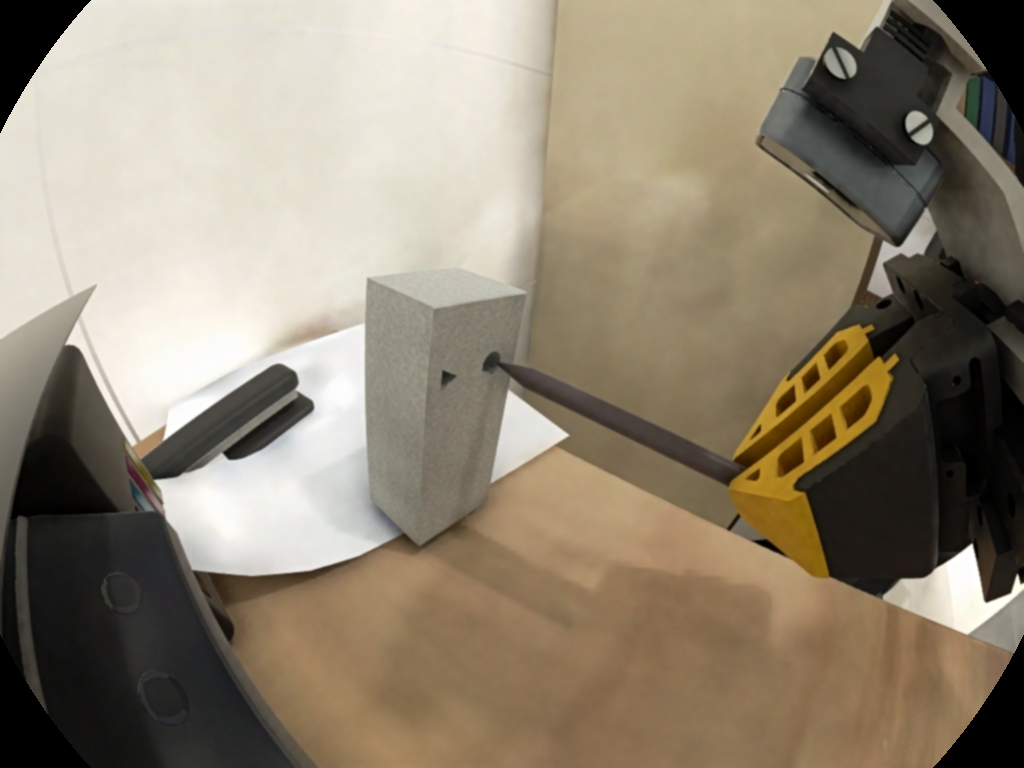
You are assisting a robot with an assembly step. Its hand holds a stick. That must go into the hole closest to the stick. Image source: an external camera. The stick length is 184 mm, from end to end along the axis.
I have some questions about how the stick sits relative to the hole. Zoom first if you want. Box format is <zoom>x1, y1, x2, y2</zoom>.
<zoom>460, 290, 590, 420</zoom>
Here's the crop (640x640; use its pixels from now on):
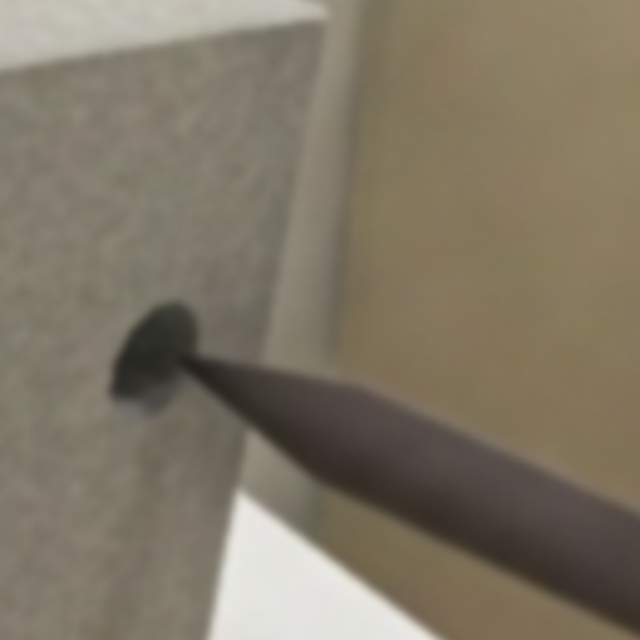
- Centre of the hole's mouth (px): (155, 362)
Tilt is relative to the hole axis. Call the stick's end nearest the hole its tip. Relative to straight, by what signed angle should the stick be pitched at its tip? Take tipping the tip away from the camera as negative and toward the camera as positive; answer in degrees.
-8°
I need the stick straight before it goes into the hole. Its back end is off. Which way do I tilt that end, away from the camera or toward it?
Toward the camera.
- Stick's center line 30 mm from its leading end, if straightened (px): (505, 527)
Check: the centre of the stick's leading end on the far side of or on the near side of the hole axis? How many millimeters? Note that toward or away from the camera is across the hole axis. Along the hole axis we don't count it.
Far side, 2.1 mm
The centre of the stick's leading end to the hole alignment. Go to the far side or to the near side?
Near side
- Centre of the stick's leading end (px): (178, 357)
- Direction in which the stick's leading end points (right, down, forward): [-0.84, -0.41, 0.37]
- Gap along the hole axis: 0.2 mm
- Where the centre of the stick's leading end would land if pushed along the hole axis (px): (176, 356)
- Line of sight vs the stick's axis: 65°
